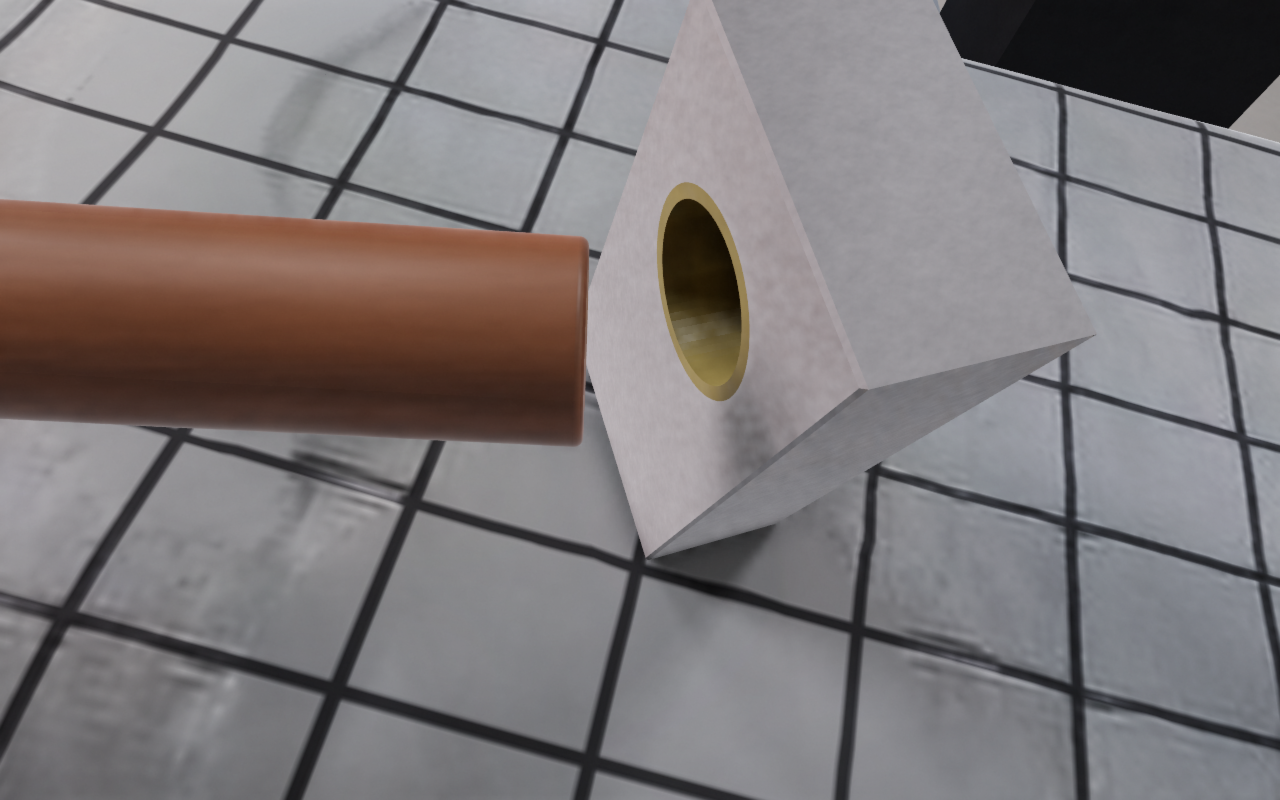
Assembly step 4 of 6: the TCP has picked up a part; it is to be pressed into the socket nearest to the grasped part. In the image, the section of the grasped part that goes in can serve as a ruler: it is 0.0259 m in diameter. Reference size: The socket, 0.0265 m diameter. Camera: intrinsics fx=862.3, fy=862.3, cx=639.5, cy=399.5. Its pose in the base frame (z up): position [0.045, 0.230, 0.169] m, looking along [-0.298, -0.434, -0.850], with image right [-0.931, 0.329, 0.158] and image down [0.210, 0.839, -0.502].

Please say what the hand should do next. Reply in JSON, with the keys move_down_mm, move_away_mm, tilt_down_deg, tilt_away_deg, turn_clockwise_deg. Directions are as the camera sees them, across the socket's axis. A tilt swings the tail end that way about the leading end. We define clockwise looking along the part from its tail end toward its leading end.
{"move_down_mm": -3.5, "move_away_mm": 9.9, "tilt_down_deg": 14, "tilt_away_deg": -15, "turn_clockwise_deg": 0}
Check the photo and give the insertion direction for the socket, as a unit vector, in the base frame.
[-1.00, 0.00, 0.00]
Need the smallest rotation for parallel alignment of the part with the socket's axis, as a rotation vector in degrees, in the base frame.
[0, -5, 20]
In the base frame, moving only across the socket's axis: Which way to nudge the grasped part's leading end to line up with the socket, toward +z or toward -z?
-z
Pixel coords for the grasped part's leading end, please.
(588, 343)
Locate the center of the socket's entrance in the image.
(698, 294)
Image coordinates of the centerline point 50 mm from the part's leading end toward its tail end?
(172, 320)
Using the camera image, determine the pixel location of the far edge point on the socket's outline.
(666, 301)
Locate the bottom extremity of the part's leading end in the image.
(582, 446)
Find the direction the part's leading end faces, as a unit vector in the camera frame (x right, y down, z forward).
[1.00, 0.05, 0.06]
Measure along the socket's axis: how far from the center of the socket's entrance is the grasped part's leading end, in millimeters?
20 mm
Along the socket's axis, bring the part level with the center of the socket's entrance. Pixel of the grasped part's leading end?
(731, 314)
